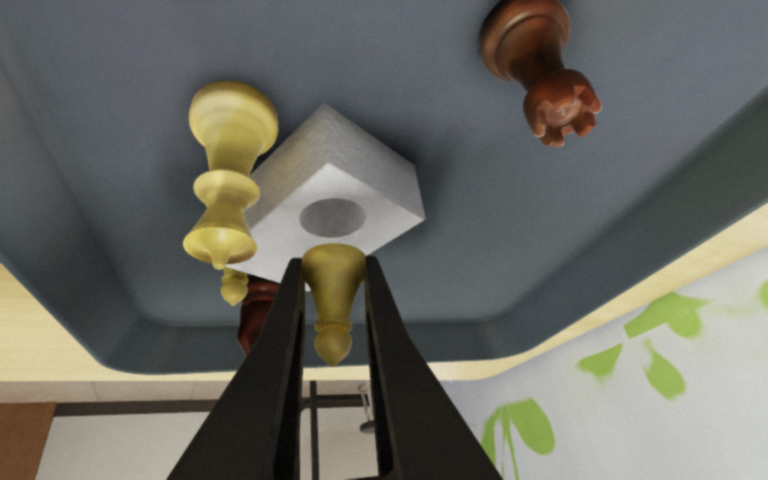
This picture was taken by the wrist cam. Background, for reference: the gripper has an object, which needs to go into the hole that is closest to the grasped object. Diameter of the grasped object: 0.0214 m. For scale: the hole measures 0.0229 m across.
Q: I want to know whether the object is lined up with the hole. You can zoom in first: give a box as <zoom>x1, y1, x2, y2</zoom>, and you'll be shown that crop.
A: <zoom>210, 160, 450, 400</zoom>
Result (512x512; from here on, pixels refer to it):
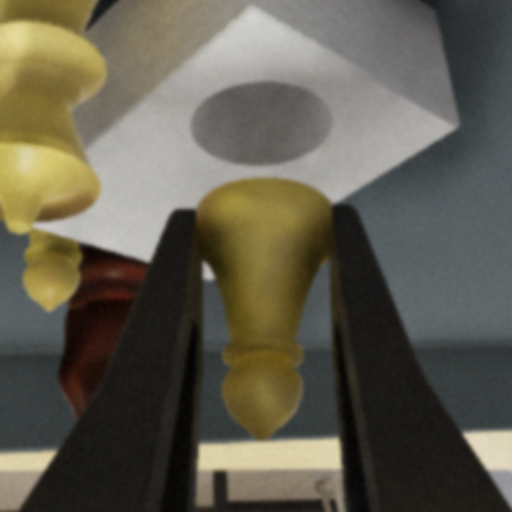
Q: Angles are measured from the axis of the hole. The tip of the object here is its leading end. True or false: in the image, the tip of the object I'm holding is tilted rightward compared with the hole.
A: True
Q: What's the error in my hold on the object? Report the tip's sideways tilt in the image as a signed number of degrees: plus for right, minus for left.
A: 4°
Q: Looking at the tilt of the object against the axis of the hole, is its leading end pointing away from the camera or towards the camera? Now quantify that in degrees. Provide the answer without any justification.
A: Away, 1°
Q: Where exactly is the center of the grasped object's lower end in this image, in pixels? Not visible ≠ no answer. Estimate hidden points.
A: (266, 214)
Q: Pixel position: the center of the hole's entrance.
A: (262, 126)
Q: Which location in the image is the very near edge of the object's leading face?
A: (263, 175)
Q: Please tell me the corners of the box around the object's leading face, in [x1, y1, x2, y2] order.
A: [195, 175, 336, 248]
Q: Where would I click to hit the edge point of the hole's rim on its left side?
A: (190, 130)
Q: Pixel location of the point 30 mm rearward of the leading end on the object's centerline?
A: (262, 407)
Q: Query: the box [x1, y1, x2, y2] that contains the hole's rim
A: [190, 81, 332, 165]
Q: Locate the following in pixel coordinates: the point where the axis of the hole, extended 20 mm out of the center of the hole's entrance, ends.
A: (269, 233)
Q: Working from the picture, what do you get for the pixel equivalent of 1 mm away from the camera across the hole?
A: 3.7
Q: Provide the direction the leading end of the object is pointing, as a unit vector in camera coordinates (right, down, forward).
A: [-0.05, -0.83, 0.56]
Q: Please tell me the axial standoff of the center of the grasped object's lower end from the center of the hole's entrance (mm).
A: 17 mm
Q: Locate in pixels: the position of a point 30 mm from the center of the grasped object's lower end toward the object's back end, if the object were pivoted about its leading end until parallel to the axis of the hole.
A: (278, 407)
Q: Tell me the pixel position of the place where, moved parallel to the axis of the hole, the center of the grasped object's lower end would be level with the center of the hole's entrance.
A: (260, 126)
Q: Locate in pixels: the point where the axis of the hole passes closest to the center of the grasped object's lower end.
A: (268, 214)
